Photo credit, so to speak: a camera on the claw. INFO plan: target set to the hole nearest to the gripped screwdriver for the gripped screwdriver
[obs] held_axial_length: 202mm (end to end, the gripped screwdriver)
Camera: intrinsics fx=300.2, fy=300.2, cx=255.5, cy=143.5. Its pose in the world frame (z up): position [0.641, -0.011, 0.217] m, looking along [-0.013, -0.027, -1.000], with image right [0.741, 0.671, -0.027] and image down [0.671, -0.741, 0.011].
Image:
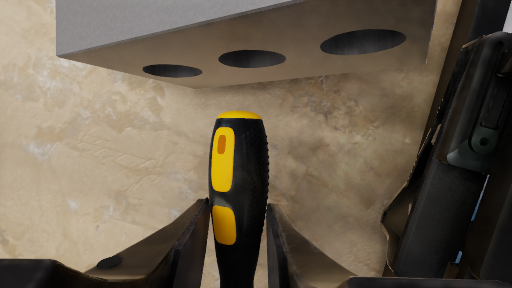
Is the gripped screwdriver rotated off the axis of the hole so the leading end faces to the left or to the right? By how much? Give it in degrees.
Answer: right, 1.3°
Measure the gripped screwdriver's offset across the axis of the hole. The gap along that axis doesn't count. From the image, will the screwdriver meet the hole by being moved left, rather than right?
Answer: No
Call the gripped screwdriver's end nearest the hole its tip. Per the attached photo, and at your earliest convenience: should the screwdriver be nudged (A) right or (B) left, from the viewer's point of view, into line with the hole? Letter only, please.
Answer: A
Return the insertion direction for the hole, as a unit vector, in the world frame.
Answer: [-0.68, 0.74, 0.00]
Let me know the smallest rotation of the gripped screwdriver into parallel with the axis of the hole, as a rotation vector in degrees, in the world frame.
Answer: [-1, -1, 1]
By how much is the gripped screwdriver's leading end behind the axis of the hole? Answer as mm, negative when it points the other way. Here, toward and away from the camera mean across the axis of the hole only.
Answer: +3
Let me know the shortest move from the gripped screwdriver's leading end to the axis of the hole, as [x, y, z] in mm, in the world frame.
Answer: [4.6, 4.2, 2.1]
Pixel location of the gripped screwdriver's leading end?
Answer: (239, 110)
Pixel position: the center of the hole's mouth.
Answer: (252, 60)
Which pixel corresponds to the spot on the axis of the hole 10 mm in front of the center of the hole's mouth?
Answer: (252, 81)
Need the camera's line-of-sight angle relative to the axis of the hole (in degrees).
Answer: 75.0°
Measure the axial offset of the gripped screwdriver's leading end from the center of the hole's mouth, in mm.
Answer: 23 mm
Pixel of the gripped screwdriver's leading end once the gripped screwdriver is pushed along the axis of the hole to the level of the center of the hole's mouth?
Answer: (239, 61)
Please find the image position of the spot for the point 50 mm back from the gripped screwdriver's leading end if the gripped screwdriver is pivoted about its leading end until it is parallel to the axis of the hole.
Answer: (240, 215)
